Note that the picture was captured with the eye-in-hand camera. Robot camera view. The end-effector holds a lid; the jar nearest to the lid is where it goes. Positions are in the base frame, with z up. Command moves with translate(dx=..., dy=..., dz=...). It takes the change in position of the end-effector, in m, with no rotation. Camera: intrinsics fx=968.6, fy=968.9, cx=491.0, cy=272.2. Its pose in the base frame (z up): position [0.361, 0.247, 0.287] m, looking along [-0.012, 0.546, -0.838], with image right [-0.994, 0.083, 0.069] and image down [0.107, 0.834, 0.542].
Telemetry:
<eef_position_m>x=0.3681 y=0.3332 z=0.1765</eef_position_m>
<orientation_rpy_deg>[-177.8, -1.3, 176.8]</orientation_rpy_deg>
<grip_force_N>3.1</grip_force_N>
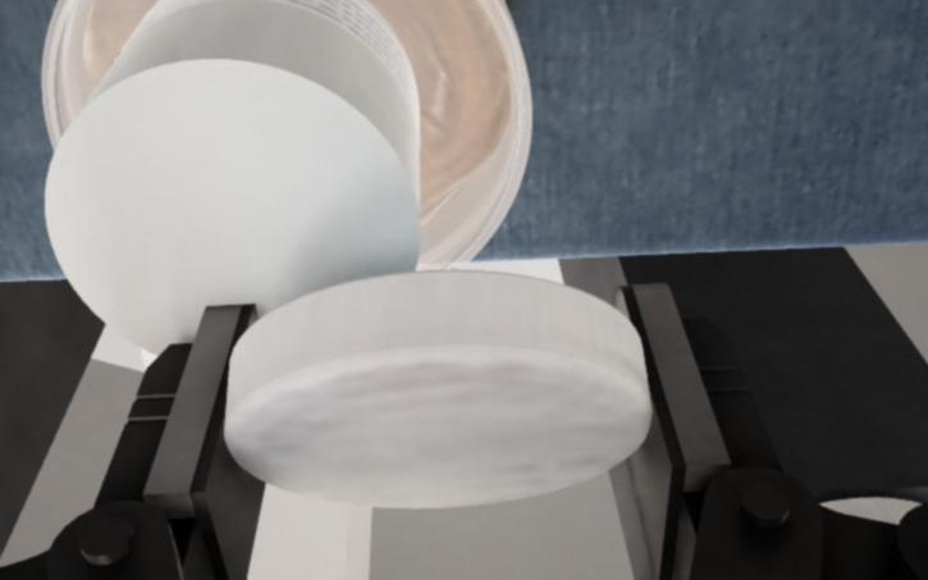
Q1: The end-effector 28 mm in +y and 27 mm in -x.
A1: translate(dx=-0.0270, dy=0.0280, dz=0.0000)
